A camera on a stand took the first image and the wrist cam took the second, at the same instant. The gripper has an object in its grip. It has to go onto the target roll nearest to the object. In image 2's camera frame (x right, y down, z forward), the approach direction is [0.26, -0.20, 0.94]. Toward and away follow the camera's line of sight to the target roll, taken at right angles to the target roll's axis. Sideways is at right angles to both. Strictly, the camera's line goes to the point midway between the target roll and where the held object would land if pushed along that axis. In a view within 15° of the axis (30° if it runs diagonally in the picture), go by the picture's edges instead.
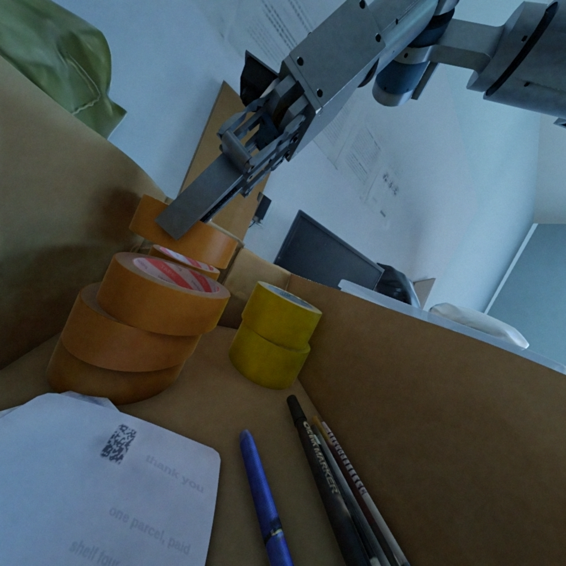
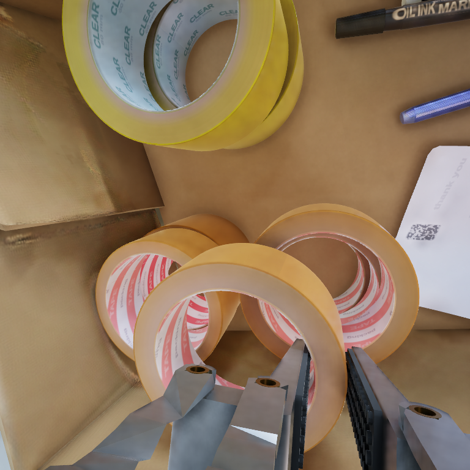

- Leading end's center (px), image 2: (247, 329)
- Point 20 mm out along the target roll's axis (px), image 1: (190, 256)
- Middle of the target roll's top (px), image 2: (322, 296)
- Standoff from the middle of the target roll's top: 19 mm
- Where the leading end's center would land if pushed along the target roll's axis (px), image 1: (177, 264)
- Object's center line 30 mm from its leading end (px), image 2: (233, 361)
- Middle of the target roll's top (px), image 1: (181, 275)
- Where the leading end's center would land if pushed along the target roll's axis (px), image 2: (254, 314)
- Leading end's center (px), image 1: (183, 249)
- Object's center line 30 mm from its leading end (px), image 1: (194, 226)
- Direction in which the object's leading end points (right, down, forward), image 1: [-0.44, 0.90, 0.05]

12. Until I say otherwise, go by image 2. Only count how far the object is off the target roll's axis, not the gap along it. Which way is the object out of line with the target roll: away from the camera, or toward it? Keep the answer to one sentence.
It is out of line away from the camera.
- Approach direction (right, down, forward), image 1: [-0.44, 0.90, 0.06]
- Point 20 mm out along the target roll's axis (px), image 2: (322, 311)

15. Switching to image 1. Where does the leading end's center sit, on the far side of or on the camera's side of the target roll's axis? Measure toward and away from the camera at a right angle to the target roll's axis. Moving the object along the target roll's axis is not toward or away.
Far side

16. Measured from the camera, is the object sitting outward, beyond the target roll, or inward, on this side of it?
Outward

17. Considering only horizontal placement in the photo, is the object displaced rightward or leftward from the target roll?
It's displaced leftward.

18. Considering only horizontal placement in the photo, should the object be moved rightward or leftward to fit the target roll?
It should be moved rightward.
